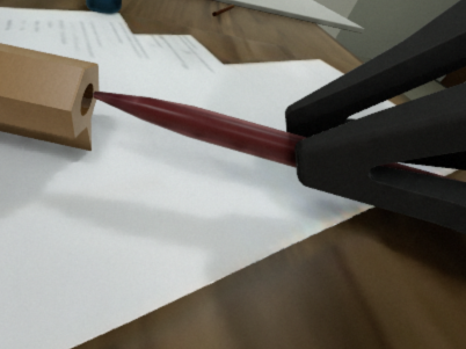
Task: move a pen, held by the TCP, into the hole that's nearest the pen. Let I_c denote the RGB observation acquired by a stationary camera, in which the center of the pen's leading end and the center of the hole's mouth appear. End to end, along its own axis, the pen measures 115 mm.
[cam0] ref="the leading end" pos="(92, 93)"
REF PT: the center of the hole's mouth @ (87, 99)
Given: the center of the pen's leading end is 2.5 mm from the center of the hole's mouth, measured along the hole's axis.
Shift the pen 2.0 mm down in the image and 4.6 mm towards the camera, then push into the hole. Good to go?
No. That move goes the wrong way. Swing the pen's tail end 3.5° up in the image, pivoting on its leading end. Shift the pen 2.0 mm down in the image and 4.6 mm away from the camera. Then push it straight in.
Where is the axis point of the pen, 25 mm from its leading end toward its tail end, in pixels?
(175, 116)
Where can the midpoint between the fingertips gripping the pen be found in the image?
(292, 145)
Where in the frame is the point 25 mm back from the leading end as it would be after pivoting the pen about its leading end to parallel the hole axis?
(176, 111)
